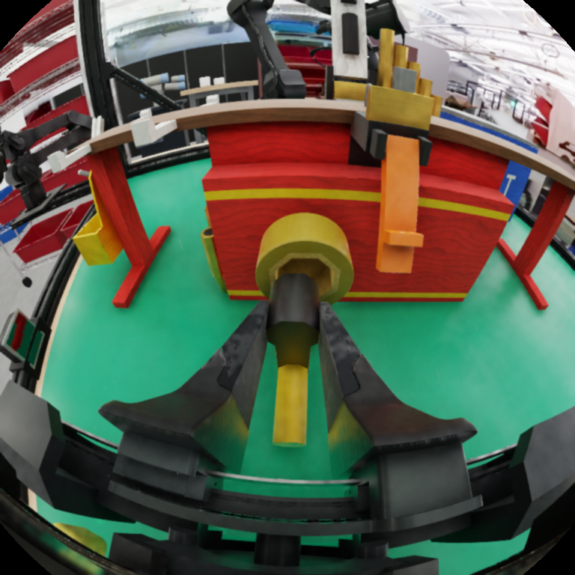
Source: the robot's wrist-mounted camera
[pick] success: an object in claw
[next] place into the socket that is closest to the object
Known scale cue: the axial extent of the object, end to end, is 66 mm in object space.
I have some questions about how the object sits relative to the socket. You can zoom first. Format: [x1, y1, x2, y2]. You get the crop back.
[190, 210, 490, 510]
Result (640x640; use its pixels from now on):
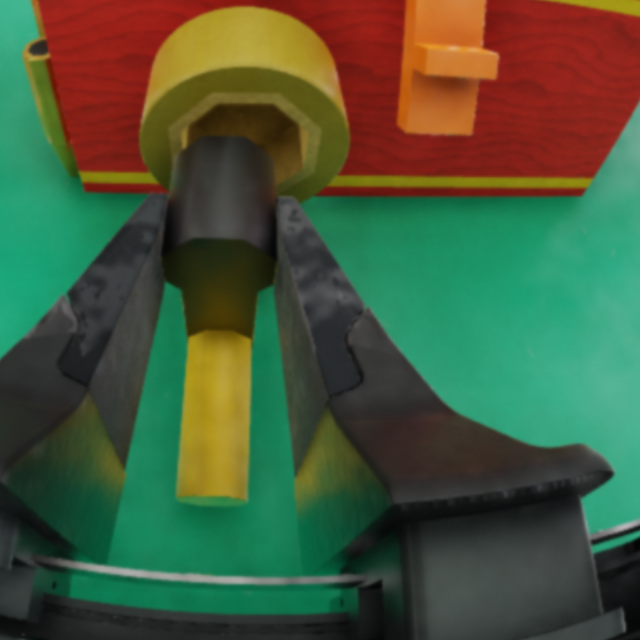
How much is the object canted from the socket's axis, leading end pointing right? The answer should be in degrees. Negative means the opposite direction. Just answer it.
1
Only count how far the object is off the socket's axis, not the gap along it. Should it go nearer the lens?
Yes
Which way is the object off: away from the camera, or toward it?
away
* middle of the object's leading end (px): x=224, y=170
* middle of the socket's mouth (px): x=244, y=150
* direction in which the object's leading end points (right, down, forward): [0.05, -0.72, 0.69]
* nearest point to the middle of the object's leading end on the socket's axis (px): x=244, y=159
